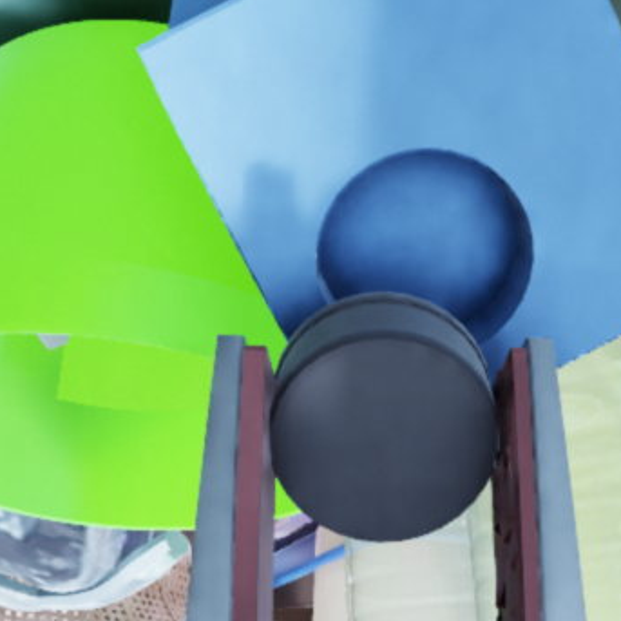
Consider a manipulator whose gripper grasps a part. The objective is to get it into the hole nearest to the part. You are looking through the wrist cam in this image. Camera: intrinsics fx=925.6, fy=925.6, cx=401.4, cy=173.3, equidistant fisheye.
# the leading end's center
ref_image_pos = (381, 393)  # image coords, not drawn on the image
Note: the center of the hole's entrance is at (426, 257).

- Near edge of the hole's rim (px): (393, 153)
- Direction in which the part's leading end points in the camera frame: [-0.04, -0.14, 0.99]
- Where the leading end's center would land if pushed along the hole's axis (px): (379, 382)
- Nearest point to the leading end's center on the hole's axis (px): (430, 265)

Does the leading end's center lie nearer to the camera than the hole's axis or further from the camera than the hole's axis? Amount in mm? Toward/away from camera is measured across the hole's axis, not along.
Further, 17 mm

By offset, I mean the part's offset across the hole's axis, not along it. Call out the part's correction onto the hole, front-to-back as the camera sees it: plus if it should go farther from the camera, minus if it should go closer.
-17 mm

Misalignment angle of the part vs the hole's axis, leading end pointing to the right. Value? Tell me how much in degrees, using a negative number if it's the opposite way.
3.1

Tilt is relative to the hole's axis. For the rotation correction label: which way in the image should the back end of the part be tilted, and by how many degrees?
Right, 3.1°
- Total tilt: 3.2°
